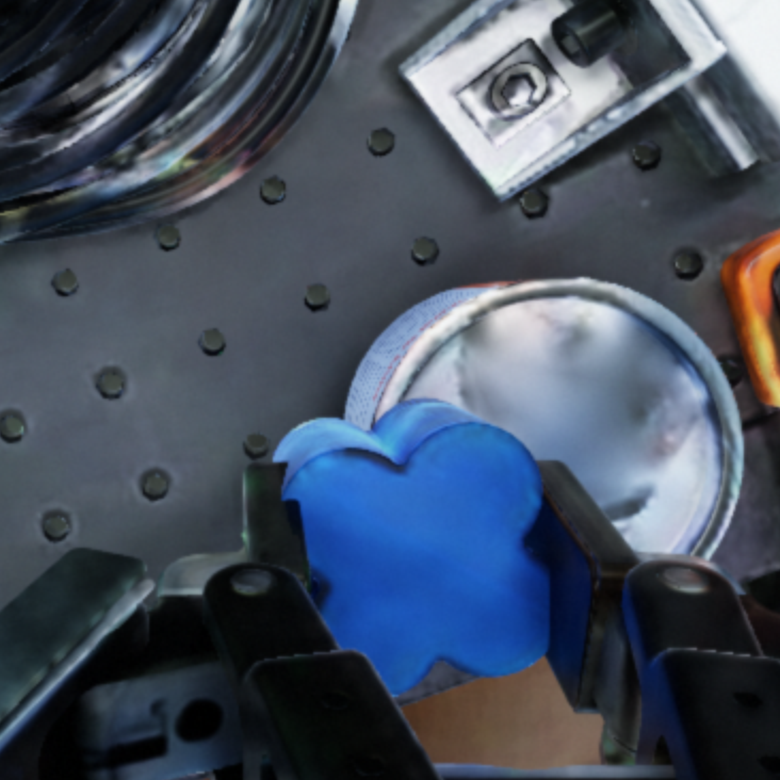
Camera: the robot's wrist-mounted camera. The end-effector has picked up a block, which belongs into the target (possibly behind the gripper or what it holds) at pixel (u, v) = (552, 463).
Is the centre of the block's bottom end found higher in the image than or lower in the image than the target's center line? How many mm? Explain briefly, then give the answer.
Leading end at [383, 510], target at [552, 463]
Gap along the axis ≈ 1.8 mm
Pushed straight in, it lands at [382, 508]
Its miss has a component of 46.4 px down in the image
Scale that way ≈ 5.59 px/mm
Offset = 46.4 / 5.59 = 8.3 mm
Answer: lower, 8.3 mm
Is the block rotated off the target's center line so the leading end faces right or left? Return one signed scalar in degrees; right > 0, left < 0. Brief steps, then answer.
Leading end at [383, 510]
30 mm back along its center line: [410, 548]
If it were straight, that would be at [409, 549]
The difference has a component of 0.7 px right
At about 6.78 px/mm, that's 0.7 / 6.78 = 0.1 mm
Its tail end leans asin(0.1 / 30) = 0° that way
Answer: 0
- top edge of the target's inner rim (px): [560, 297]
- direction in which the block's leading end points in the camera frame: [0.05, -0.14, 0.99]
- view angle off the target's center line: 18°
